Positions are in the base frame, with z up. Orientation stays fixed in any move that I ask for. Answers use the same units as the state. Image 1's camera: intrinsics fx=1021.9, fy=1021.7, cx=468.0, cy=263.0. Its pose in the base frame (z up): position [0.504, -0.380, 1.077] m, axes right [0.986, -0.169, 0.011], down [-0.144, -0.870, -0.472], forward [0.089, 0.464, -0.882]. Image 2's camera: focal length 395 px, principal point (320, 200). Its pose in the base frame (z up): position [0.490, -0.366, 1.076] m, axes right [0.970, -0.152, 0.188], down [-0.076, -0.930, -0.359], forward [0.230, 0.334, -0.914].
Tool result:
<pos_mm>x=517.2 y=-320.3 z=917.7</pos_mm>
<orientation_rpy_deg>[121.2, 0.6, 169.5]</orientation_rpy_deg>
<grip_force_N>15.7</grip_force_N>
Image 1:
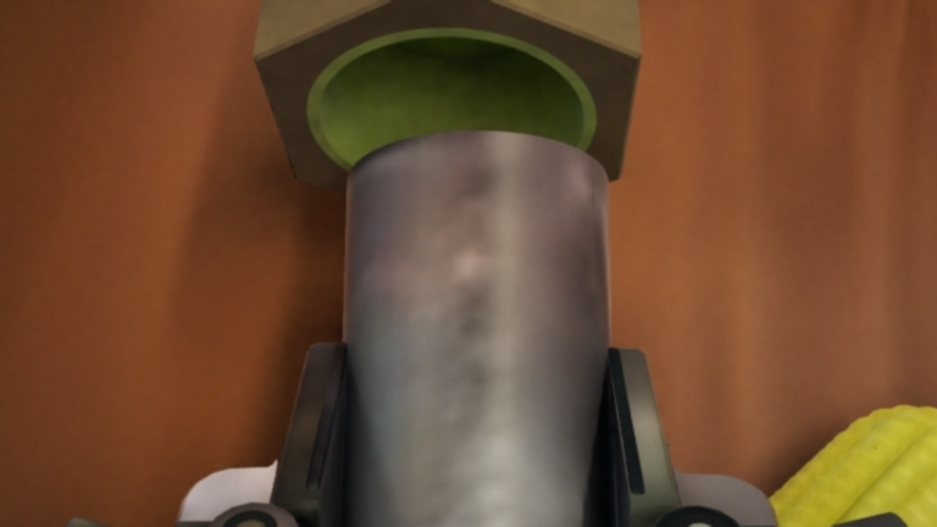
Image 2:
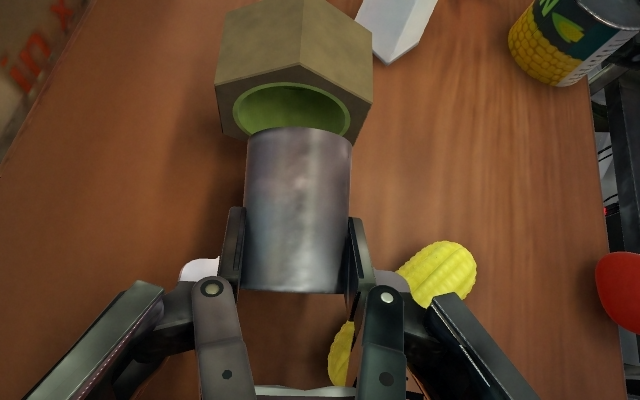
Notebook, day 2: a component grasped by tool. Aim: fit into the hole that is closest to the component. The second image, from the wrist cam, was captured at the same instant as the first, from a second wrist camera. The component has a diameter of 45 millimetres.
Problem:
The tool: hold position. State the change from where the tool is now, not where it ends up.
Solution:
x=0.0 y=0.0 z=0.0

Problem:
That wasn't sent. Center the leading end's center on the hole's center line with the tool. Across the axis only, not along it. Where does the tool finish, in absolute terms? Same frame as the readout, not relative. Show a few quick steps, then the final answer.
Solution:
Now at x=517.2 y=-320.3 z=917.7
Move by x=-4.8 y=0.9 z=3.4
x: 517.2 - 4.8 = 512.4
y: -320.3 + 0.9 = -319.4
z: 917.7 + 3.4 = 921.1
So: x=512.4 y=-319.4 z=921.1
